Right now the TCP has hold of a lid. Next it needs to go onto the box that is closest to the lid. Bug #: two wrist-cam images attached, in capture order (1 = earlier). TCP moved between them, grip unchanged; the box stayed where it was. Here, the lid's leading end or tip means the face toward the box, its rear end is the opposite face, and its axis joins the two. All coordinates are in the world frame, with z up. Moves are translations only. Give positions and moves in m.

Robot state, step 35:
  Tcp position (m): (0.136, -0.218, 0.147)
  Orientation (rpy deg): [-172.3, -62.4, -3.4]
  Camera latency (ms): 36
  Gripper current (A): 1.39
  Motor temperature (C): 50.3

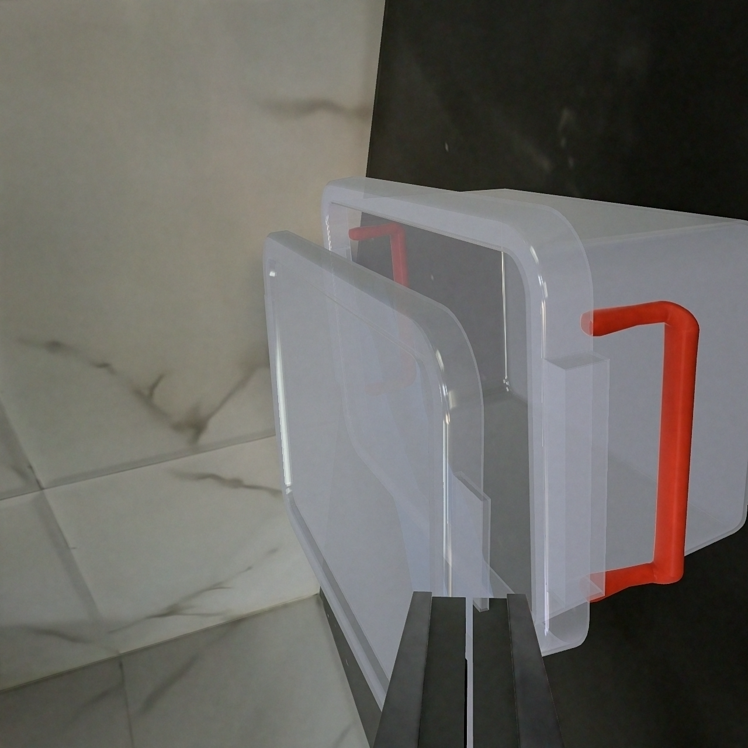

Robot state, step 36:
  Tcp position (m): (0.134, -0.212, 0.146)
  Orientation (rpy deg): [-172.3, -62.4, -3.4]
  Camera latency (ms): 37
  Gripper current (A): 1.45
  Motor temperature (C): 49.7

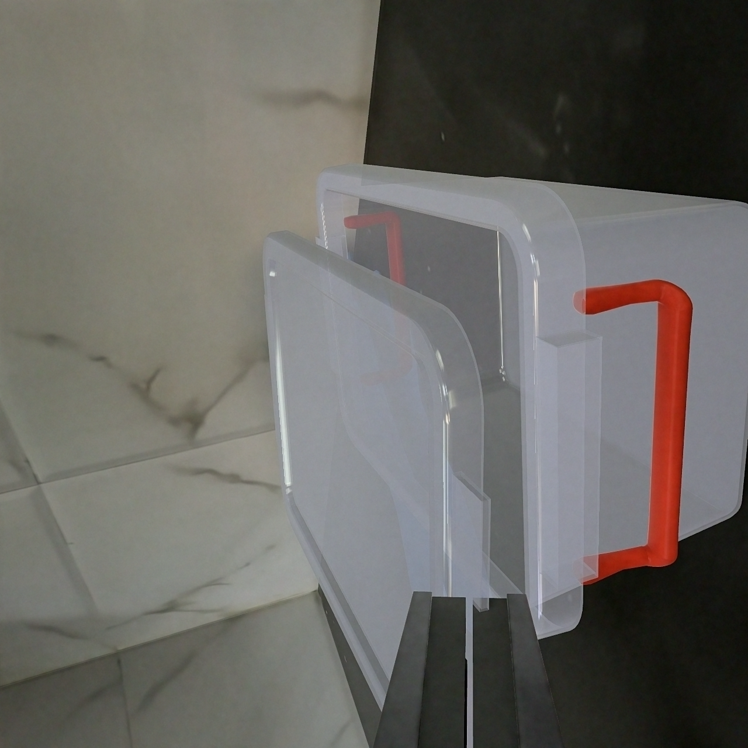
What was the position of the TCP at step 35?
(0.136, -0.218, 0.147)

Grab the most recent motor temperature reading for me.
49.7 C

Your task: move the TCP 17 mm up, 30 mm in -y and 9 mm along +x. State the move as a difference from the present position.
(0.009, -0.030, 0.017)

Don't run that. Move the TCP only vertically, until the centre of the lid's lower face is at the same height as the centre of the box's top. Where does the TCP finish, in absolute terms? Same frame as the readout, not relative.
(0.134, -0.212, 0.116)
